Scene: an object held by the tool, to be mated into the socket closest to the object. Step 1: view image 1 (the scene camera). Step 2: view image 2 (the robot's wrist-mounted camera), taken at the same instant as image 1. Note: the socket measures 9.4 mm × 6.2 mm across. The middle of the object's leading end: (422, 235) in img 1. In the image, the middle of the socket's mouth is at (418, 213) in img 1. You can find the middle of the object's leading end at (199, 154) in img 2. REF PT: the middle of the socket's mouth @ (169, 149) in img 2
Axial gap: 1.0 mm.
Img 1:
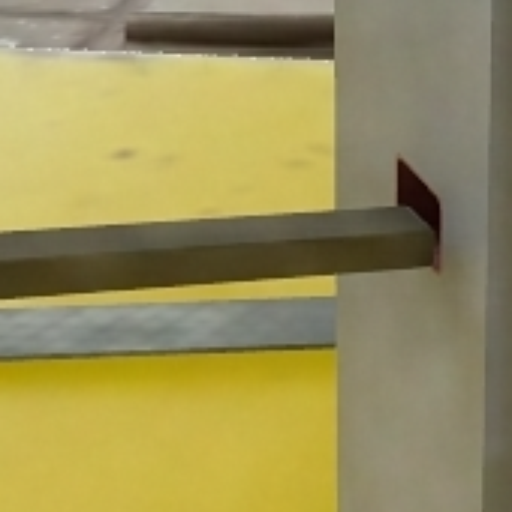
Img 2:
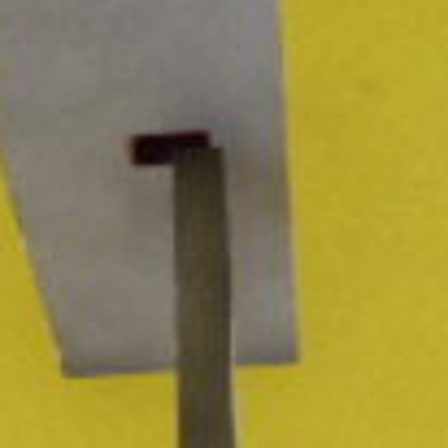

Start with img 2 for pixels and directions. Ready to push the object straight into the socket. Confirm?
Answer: Not yet. Tilt the object's tail end 5 degrees further from the camera, pivoting on its leading end. Turn it 3 degrees clockwise, as seen from its tail end. Shift the object 3 mm to the left. Then push it straight in.
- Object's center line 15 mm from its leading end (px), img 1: (230, 249)
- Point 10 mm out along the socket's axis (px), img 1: (293, 232)
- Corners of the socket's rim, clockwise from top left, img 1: (397, 154), (440, 200), (439, 275), (397, 226)
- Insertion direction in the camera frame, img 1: [0.94, -0.10, 0.32]
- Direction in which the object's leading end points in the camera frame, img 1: [0.94, -0.02, 0.34]
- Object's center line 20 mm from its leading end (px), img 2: (203, 292)
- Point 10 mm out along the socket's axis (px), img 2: (171, 219)
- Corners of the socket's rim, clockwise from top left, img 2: (127, 136), (207, 131), (211, 161), (133, 166)
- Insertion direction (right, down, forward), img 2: [-0.04, -0.87, 0.49]
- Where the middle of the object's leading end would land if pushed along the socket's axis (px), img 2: (198, 148)
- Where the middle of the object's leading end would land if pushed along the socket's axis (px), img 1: (434, 234)

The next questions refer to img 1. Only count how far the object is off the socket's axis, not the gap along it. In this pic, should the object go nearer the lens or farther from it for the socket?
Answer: Farther

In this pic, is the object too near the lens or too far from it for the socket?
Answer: Too near
